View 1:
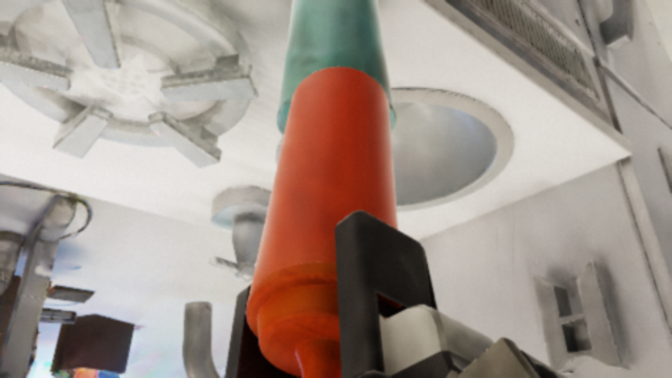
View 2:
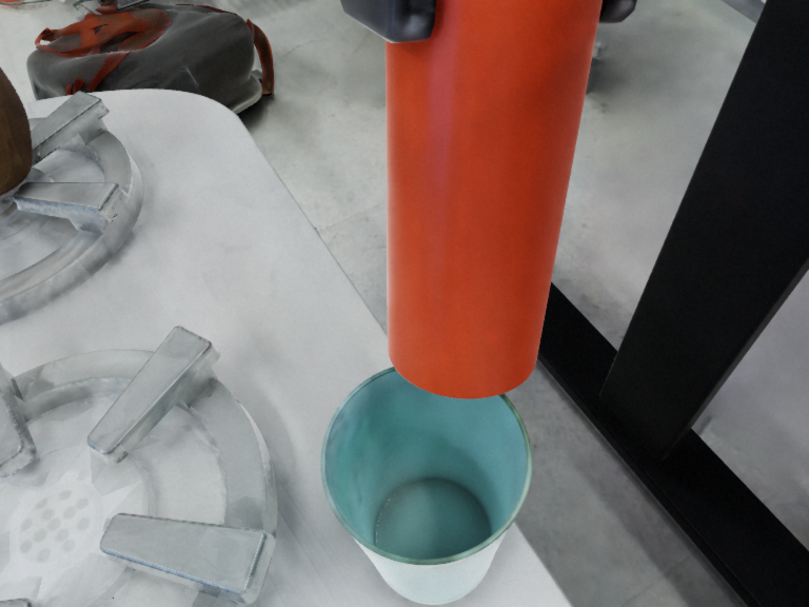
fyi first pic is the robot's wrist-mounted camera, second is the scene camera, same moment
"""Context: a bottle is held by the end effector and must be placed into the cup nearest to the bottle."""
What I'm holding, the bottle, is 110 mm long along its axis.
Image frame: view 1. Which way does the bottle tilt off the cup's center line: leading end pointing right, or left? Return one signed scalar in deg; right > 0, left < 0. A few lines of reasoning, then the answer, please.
Leading end at (339, 109)
50 mm back along its center line: (332, 212)
If it were straight, that would be at (342, 245)
The difference has a component of 8.9 px left
At about 3.5 px/mm, that's 8.9 / 3.5 = 2.5 mm
Its rear end leans asin(2.5 / 50) = 3° that way, so its leading end points right
Answer: 3
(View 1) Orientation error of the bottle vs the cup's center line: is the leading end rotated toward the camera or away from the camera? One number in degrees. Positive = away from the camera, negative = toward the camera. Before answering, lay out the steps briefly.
If it were straight, the bottle would be seen about 53° from end-on
It's seen about 33° from end-on
Its rear end leans 53 - 33 = 20° toward the camera, so its leading end points away from the camera
Answer: 20
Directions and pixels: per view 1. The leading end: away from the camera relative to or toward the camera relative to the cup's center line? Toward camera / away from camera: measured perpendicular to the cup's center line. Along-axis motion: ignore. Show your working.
View 1: leading end at (339, 109), cup at (336, 124)
View 2: leading end at (461, 350), cup at (425, 452)
Let g be the gap along the axis, d the offset away from view 1's camera, and s the offset to the right in view 1
s ≈ 1.3 mm
In view 1 it looks -5.0 mm out along the axis: 0.82 g + 0.57 d = -5.0
In view 2 it looks 21.9 mm out along the axis: 0.39 g - 0.84 d - 0.38 s = 21.9
Solving: g = 9.4 mm, d = -22.3 mm
Answer: toward
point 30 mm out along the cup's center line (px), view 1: (337, 192)
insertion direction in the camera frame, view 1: [-0.01, -0.89, 0.46]
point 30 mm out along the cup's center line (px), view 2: (419, 387)
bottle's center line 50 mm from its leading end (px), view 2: (479, 136)
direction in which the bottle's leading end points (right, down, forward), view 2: [-0.02, 0.83, 0.55]
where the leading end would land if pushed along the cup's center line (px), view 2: (460, 371)
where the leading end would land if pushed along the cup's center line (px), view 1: (339, 88)
